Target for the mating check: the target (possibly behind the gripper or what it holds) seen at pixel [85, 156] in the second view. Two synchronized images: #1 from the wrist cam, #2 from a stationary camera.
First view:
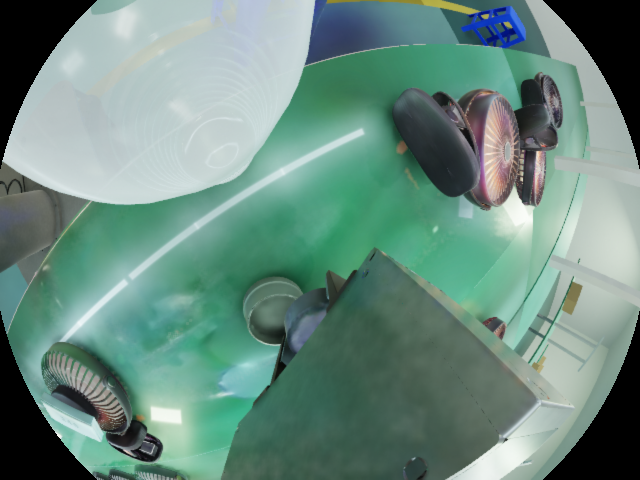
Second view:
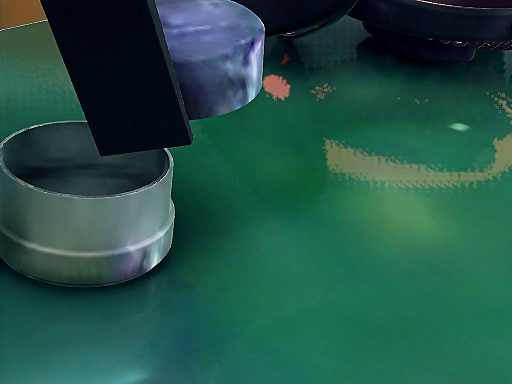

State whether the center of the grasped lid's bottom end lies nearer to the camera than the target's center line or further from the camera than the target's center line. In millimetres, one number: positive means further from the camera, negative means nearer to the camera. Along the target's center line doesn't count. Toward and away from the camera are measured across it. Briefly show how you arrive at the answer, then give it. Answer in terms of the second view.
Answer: The second view: leading end at (172, 77), target at (85, 156)
The first view: leading end at (322, 319), target at (279, 321)
Let g be the gap along the axis, d the offset away from the second view's camera, and s the offset to the right in the second view
s ≈ 27.1 mm
In the second view it looks 28.5 mm out along the axis: 0.89 g + 0.45 d - 0.02 s = 28.5
In the first view it looks 9.7 mm out along the axis: 0.6 g - 0.7 d + 0.39 s = 9.7
Solving: g = 22.3 mm, d = 20.4 mm
Answer: +20.4
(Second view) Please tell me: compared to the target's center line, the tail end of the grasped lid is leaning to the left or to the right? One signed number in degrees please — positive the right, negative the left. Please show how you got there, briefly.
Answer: Leading end at (172, 77)
20 mm back along its center line: (171, 23)
If it were straight, that would be at (177, 22)
The difference has a component of 5.2 px to the left
At about 3.01 px/mm, that's 5.2 / 3.01 = 1.7 mm
Its tail end leans asin(1.7 / 20) = 5° that way, so its leading end points to the right
Answer: -5
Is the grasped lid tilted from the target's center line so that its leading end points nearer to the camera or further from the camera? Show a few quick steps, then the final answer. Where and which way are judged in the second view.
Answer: Leading end at (172, 77)
20 mm back along its center line: (171, 23)
If it were straight, that would be at (177, 22)
The difference has a component of 1.4 px nearer to the camera
At about 0.94 px/mm, that's 1.4 / 0.94 = 1.5 mm
Its tail end leans asin(1.5 / 20) = 4° that way, so its leading end points further from the camera
Answer: Further
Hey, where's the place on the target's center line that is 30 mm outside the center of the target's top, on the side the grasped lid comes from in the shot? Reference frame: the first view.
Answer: (286, 342)
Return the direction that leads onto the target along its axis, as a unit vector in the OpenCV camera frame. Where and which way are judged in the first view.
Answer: [-0.34, -0.26, 0.91]
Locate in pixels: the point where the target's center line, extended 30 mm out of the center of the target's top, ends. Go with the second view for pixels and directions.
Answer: (89, 72)
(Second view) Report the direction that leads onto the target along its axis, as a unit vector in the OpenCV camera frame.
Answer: [-0.13, 0.87, 0.47]
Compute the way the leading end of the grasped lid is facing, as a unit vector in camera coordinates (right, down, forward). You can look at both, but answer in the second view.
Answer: [-0.05, 0.84, 0.54]
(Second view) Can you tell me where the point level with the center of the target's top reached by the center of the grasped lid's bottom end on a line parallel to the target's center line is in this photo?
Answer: (167, 136)
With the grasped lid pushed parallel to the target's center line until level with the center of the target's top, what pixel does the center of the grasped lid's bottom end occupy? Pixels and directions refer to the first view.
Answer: (313, 306)
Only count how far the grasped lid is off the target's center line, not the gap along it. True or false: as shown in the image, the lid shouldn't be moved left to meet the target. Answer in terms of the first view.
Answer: False
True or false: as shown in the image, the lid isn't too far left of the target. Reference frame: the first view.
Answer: True
